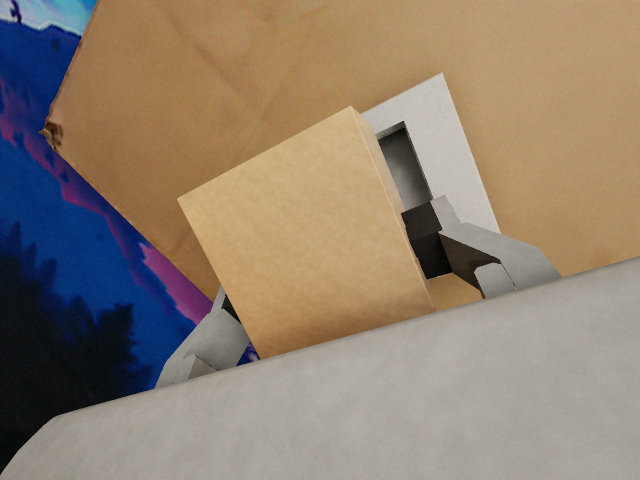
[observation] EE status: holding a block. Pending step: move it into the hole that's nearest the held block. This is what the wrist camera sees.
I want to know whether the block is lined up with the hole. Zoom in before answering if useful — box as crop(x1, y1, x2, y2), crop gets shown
crop(260, 70, 570, 380)
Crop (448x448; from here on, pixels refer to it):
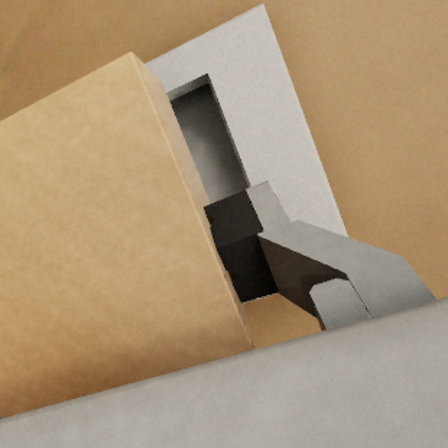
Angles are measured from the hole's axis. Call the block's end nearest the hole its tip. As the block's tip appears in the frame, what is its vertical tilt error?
Tip tilted up
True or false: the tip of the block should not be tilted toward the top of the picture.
True
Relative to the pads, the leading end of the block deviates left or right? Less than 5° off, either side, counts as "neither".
neither
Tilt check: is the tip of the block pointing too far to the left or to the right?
left
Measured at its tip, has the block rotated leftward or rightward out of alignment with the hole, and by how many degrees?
Leftward, 2°
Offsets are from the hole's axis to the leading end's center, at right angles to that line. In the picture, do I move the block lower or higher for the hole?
Move it higher in the picture.
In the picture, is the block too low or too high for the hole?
It's too low in the picture.
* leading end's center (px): (111, 208)
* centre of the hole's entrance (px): (155, 195)
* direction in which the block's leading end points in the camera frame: [0.24, -0.26, 0.93]
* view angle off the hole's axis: 9°
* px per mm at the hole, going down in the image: 2.9
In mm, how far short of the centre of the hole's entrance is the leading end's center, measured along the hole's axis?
Unclear from nearly end-on: probably 5 to 22 mm. A look from the side would settle it.
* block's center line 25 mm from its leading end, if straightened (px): (91, 220)
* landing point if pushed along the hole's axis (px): (119, 203)
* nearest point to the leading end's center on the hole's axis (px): (149, 200)
